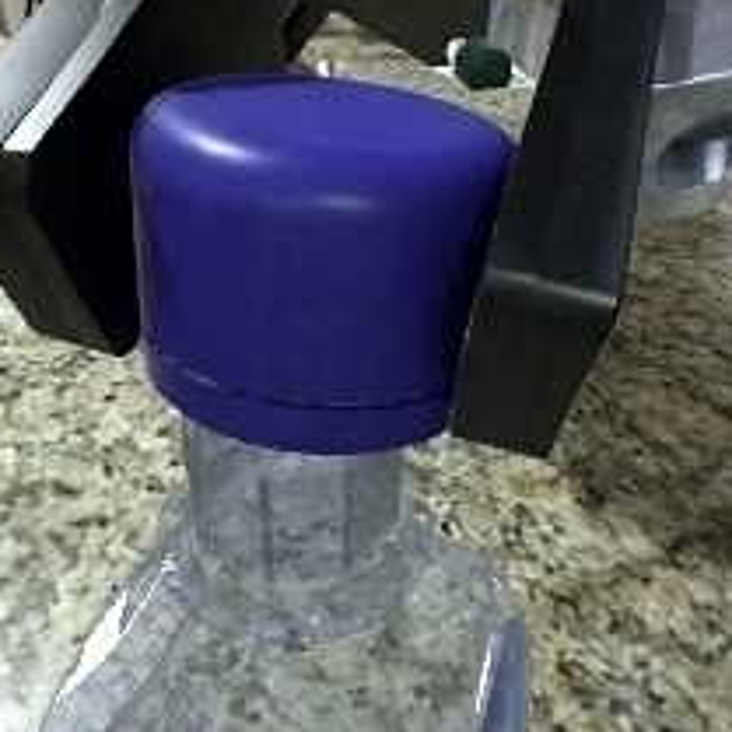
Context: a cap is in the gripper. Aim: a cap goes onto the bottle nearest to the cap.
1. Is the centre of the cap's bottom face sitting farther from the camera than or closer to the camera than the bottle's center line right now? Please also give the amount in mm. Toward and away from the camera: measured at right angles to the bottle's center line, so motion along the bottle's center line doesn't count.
Closer, 8 mm
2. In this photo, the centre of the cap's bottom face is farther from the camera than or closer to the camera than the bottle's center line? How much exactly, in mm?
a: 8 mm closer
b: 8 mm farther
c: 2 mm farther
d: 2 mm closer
a
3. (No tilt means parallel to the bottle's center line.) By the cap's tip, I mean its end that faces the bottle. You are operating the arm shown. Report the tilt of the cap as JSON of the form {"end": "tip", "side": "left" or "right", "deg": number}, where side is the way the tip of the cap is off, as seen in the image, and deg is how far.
{"end": "tip", "side": "left", "deg": 4.3}
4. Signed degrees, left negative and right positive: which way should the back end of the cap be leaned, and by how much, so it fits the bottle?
-4.3°
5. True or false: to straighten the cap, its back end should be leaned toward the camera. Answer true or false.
true
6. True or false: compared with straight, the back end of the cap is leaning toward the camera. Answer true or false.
false
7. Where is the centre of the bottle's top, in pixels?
(291, 401)
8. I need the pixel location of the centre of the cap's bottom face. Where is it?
(321, 354)
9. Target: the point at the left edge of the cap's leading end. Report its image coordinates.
(145, 346)
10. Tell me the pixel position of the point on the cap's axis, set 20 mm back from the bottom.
(339, 117)
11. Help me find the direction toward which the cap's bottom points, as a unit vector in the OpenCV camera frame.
[-0.13, 0.84, 0.53]
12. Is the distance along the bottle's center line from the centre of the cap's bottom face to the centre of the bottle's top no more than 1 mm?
No
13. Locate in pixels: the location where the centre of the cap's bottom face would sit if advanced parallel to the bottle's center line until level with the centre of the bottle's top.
(322, 453)
